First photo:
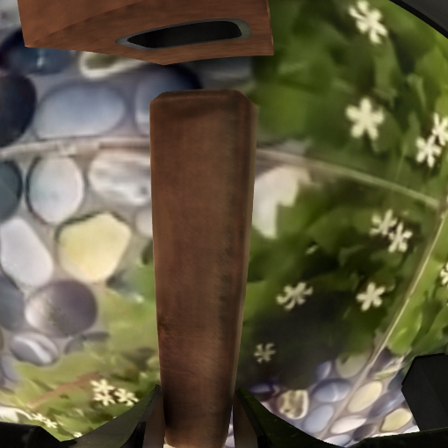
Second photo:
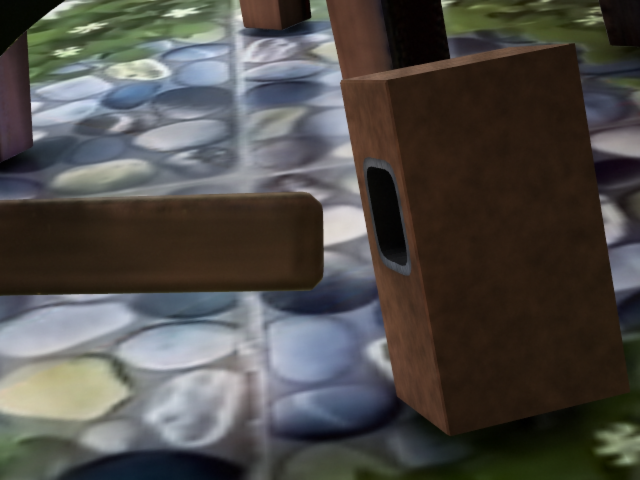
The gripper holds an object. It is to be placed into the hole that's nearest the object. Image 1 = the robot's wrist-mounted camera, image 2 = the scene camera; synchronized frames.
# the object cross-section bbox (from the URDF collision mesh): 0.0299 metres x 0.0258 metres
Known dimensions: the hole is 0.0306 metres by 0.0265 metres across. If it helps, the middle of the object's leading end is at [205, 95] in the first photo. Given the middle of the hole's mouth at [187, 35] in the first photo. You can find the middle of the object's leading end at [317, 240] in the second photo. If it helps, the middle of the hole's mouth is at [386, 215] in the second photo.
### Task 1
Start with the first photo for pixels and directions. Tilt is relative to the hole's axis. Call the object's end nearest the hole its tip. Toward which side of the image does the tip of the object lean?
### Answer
Right
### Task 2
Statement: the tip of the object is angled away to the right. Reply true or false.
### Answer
true
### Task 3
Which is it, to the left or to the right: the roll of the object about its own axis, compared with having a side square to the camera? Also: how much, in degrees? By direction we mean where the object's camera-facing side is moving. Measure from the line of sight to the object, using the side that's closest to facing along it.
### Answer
left, 15°
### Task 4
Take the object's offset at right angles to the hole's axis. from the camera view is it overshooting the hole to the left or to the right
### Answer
to the right
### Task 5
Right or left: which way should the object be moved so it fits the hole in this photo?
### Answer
left
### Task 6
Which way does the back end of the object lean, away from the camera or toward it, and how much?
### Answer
Toward the camera, 9 degrees.
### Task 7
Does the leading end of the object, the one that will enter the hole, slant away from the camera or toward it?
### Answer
away
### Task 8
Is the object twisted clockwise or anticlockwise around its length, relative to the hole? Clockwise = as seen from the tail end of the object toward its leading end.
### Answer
anticlockwise
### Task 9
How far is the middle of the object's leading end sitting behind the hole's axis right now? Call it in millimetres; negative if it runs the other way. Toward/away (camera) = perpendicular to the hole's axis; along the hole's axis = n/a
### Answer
2
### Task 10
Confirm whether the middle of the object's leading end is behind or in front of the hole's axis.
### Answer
behind
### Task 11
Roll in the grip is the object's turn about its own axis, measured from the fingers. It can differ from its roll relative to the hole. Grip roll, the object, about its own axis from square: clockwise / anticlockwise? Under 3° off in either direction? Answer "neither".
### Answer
anticlockwise
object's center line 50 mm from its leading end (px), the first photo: [203, 246]
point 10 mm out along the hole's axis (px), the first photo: [191, 64]
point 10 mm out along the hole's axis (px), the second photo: [351, 222]
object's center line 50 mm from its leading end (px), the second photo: [130, 242]
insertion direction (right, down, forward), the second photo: [0.96, -0.21, 0.19]
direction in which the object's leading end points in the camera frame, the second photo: [0.99, -0.01, 0.14]
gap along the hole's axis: 21 mm
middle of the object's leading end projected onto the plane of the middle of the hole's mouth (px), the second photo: [390, 224]
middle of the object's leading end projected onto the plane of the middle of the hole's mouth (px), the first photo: [197, 35]
